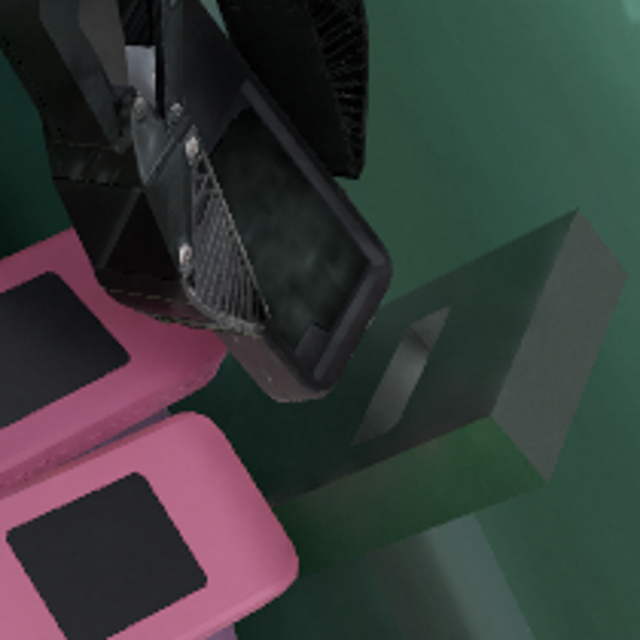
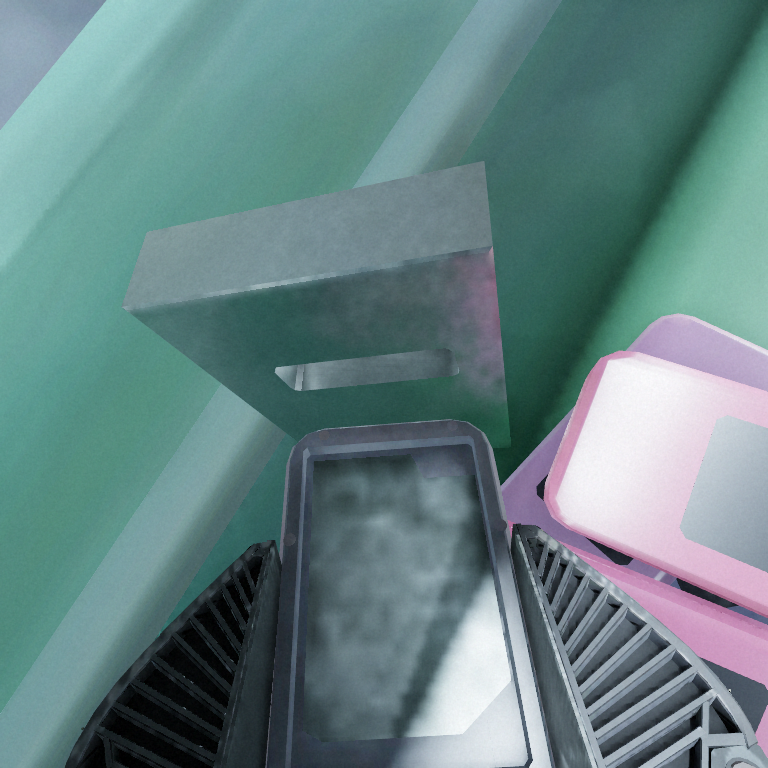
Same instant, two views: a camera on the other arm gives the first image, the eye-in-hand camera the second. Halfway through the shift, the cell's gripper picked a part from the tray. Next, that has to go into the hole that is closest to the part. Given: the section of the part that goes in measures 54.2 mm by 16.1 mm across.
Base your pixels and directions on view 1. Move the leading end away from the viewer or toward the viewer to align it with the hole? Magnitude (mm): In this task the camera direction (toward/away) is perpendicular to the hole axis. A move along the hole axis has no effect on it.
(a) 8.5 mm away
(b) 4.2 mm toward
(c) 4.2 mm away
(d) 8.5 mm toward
c
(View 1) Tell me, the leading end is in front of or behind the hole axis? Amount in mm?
In front, 4.2 mm
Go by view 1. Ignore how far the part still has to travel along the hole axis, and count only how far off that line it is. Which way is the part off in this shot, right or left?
It's off to the left.
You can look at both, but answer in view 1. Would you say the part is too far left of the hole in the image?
Yes
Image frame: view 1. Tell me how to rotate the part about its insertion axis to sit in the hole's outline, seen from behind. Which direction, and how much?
Counterclockwise, 12 degrees
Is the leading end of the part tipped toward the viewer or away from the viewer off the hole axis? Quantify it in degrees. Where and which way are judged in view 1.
Away, 10°
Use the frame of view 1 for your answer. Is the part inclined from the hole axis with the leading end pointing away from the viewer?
Yes
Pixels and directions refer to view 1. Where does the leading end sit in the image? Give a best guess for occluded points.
[345, 342]
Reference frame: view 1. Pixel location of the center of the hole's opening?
[402, 374]
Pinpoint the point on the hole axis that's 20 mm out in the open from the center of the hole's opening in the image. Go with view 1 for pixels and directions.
[357, 322]
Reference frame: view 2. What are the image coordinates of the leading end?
[388, 433]
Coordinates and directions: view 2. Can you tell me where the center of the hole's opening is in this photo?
[365, 371]
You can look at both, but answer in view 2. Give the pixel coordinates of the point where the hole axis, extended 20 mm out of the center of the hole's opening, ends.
[362, 434]
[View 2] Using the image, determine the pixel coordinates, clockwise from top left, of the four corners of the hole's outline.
[270, 367], [452, 347], [460, 375], [294, 391]
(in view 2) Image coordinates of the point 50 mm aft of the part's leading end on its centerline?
[400, 631]
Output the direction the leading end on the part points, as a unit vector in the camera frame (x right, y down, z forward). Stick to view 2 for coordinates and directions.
[-0.05, -0.81, 0.58]
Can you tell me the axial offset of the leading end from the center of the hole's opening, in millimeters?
19.5 mm
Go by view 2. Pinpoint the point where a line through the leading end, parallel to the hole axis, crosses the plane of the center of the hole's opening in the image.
[389, 372]
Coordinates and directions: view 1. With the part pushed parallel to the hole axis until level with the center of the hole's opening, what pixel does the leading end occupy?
[389, 392]
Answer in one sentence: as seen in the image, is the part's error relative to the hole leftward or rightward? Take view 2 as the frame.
Its error is rightward.
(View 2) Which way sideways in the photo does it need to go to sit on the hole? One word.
left
